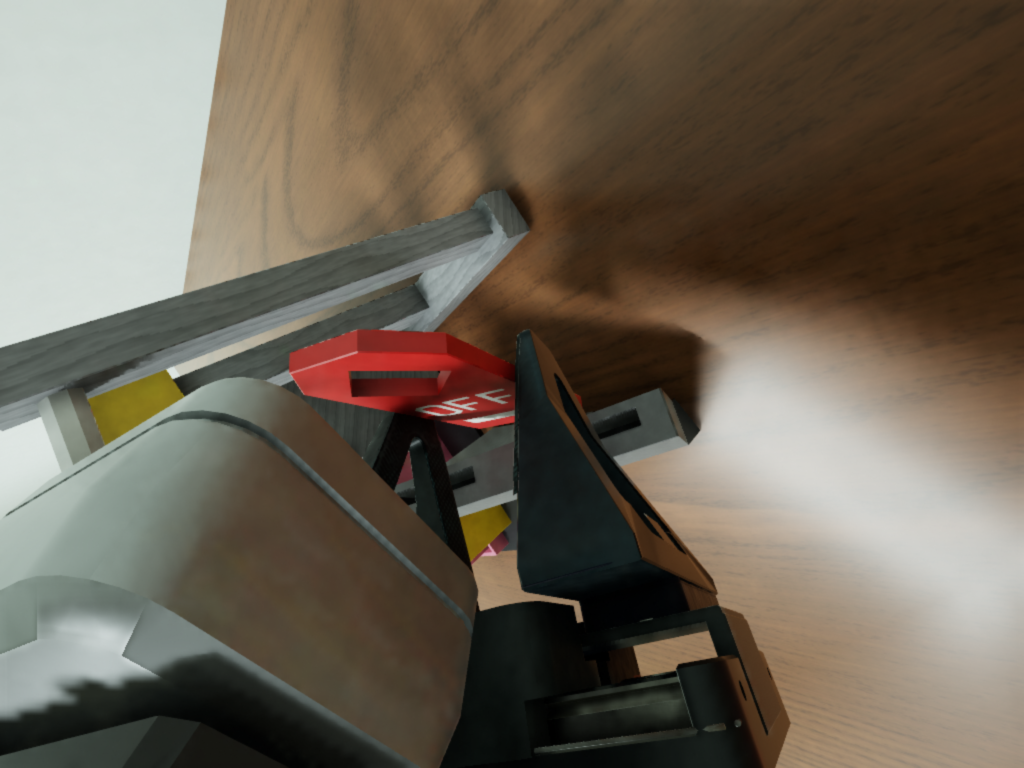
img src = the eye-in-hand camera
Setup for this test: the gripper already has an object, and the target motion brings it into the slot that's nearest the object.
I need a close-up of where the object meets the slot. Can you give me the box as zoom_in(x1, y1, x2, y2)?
zoom_in(190, 120, 690, 620)
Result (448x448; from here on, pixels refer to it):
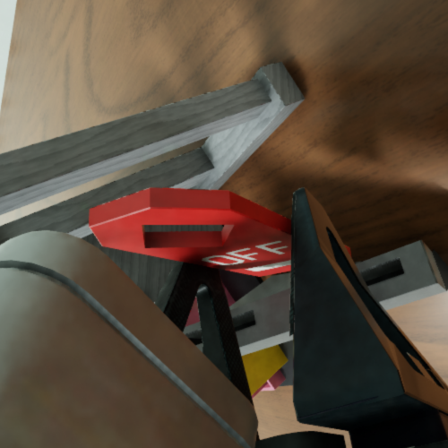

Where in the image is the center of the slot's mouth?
(347, 284)

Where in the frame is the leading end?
(302, 262)

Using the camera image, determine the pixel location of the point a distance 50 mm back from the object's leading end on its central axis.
(233, 242)

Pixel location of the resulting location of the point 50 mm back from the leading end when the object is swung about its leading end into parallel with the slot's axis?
(234, 234)

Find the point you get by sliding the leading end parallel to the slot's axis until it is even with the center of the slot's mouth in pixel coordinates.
(305, 263)

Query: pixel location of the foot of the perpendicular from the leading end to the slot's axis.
(345, 283)

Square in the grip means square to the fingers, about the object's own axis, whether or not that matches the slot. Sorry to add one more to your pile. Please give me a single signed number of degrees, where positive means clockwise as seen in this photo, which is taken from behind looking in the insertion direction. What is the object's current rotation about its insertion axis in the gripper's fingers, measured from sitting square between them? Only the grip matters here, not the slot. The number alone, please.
11.7

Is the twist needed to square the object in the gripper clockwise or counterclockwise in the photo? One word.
counterclockwise

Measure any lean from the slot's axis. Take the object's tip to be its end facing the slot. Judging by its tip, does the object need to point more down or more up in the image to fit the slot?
down

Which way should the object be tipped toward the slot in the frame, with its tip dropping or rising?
dropping

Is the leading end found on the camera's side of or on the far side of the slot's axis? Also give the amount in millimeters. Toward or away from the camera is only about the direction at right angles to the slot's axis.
Far side, 21.3 mm

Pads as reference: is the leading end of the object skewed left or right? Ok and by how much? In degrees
Right, 1.9 degrees

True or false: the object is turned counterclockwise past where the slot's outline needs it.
False
